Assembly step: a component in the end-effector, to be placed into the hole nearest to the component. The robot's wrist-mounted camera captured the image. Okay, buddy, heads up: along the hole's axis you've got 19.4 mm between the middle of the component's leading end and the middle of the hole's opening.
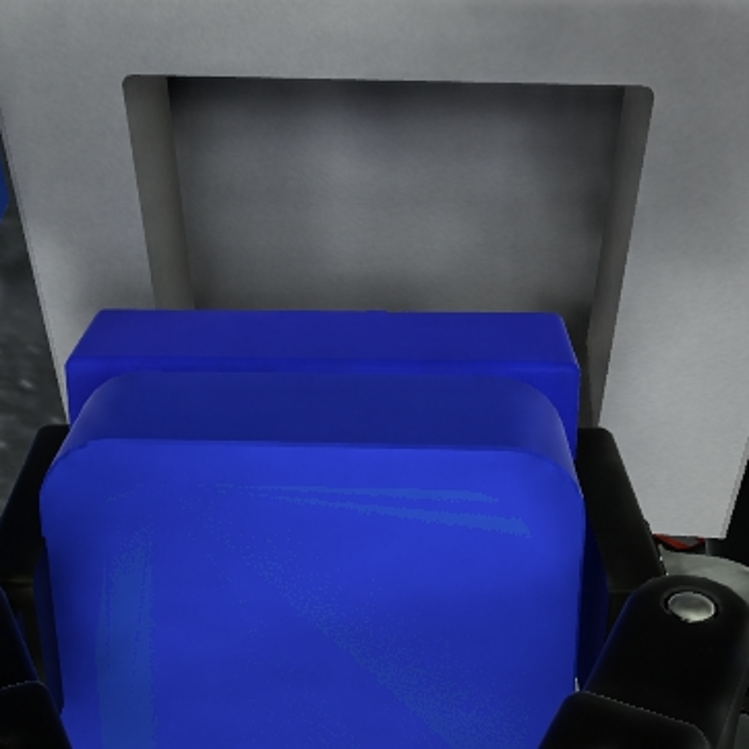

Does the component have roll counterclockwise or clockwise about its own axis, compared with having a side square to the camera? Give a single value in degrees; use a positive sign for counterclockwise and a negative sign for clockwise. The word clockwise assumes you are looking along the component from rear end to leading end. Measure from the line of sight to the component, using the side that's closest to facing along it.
+6
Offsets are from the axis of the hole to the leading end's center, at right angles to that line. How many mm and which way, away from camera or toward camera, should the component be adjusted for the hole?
28.9 mm toward the camera.
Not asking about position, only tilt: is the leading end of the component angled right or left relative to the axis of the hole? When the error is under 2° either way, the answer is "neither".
neither
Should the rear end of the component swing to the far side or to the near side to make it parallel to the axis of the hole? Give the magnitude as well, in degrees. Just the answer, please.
23° to the far side
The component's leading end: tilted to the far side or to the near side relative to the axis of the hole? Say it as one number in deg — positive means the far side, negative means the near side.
+23
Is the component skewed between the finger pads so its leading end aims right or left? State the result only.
Right
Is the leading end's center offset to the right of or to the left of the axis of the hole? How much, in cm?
0.39 cm left
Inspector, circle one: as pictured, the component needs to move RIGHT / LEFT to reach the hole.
Right
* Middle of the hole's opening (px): (380, 280)
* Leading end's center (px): (327, 519)
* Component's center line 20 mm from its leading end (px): (318, 594)
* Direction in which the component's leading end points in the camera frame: [0.10, -0.33, 0.94]
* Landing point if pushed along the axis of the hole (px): (338, 418)
